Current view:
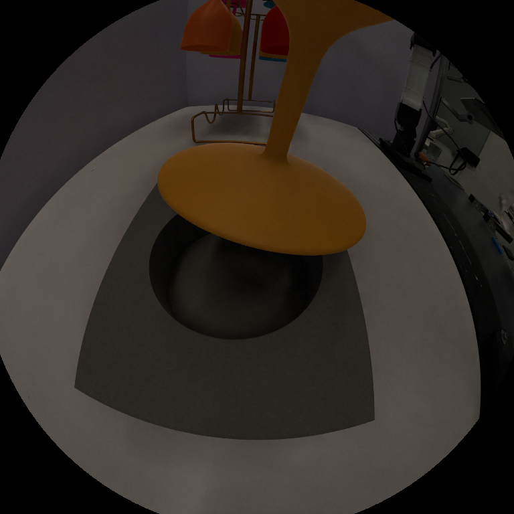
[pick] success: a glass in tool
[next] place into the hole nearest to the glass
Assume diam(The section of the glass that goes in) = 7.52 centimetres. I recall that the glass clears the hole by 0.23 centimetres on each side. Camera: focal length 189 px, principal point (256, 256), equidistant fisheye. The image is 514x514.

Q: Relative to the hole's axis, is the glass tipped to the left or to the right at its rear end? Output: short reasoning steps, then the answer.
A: Leading end at (268, 177)
30 mm back along its center line: (292, 96)
If it were straight, that would be at (278, 93)
The difference has a component of 15.1 px to the right
At about 3.41 px/mm, that's 15.1 / 3.41 = 4.4 mm
Its rear end leans asin(4.4 / 30) = 8° that way, so its leading end points to the left
Answer: Right

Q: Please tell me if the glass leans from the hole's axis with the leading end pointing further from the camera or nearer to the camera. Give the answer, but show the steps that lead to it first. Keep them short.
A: If it were straight, the glass would be seen about 61° from end-on
It's seen about 68° from end-on
Its rear end leans 68 - 61 = 7° further from the camera, so its leading end points nearer to the camera
Answer: Nearer

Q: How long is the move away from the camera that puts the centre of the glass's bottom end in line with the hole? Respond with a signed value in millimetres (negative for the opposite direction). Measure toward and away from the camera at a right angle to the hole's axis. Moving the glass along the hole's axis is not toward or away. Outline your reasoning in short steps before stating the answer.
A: Leading end at (268, 177), hole at (235, 247)
Gap along the axis ≈ 31.1 mm
Pushed straight in, it lands at (261, 235)
Its miss has a component of 13.0 px further from the camera
Scale that way ≈ 1.66 px/mm
Offset = 13.0 / 1.66 = 7.8 mm
Answer: -7.8
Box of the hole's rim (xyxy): [149, 194, 322, 339]
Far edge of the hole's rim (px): (241, 194)
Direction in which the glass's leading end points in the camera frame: [-0.21, 0.66, 0.72]
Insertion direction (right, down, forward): [-0.07, 0.59, 0.81]
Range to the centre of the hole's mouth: 8.4 cm
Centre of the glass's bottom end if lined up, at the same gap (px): (233, 187)
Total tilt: 11°
